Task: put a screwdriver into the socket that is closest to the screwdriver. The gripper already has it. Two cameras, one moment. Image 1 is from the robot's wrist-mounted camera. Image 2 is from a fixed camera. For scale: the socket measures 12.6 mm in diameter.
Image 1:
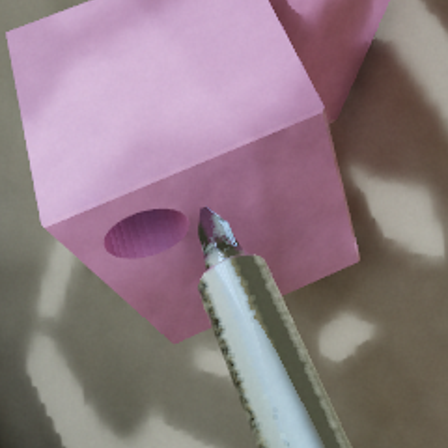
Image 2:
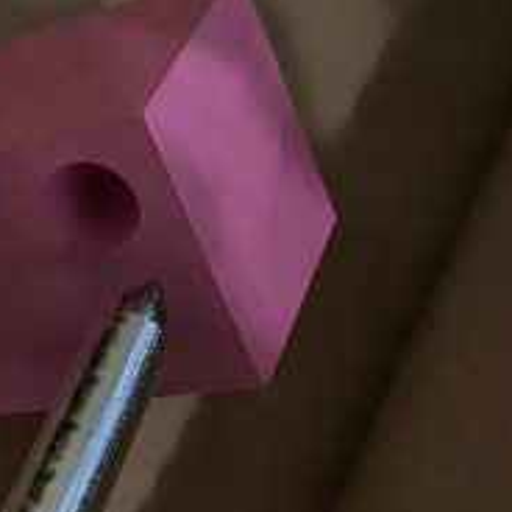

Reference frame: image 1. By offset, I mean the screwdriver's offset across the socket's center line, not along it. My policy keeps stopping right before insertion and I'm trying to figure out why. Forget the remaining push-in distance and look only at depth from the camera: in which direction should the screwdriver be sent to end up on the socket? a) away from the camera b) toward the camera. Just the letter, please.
a
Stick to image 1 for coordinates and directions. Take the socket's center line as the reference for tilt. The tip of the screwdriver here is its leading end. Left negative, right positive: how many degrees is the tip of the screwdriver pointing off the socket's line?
-3°
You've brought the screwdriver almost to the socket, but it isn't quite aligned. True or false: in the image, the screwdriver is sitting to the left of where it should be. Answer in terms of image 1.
False
